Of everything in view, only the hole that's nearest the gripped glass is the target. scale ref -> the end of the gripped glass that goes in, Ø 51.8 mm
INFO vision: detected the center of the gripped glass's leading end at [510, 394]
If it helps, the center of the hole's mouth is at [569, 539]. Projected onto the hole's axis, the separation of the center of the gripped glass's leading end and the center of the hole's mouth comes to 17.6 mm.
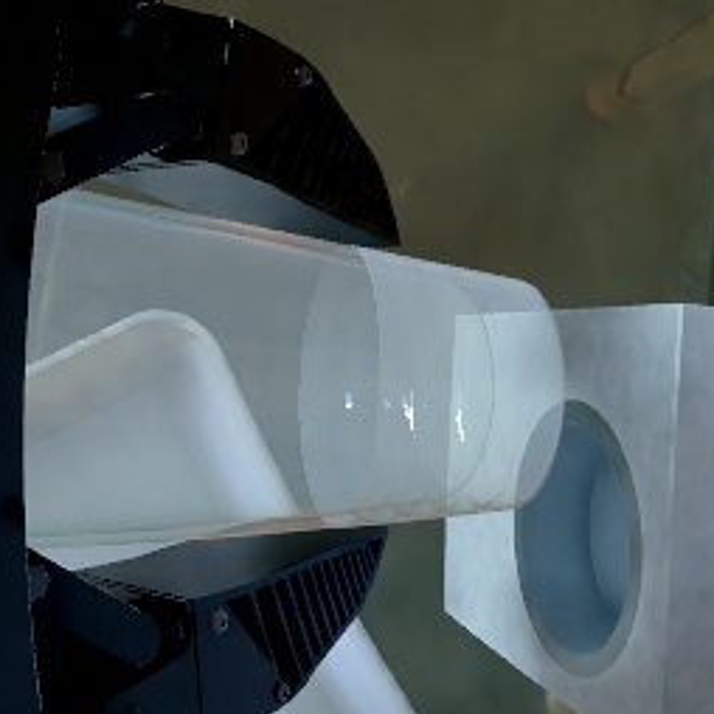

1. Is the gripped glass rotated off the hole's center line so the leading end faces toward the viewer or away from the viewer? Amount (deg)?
Away, 4.3°
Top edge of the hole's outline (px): [567, 421]
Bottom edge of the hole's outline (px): [572, 655]
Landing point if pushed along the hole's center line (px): [582, 397]
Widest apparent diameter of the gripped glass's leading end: 229 px
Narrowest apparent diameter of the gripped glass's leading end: 107 px
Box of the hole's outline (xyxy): [521, 422, 629, 656]
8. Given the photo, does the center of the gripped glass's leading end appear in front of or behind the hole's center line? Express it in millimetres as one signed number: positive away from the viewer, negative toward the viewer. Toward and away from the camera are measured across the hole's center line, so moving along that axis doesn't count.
-7.6
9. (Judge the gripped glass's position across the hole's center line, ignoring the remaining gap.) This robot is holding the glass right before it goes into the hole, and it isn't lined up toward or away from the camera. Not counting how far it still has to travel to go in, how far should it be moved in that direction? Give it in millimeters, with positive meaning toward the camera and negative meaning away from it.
-7.6 mm
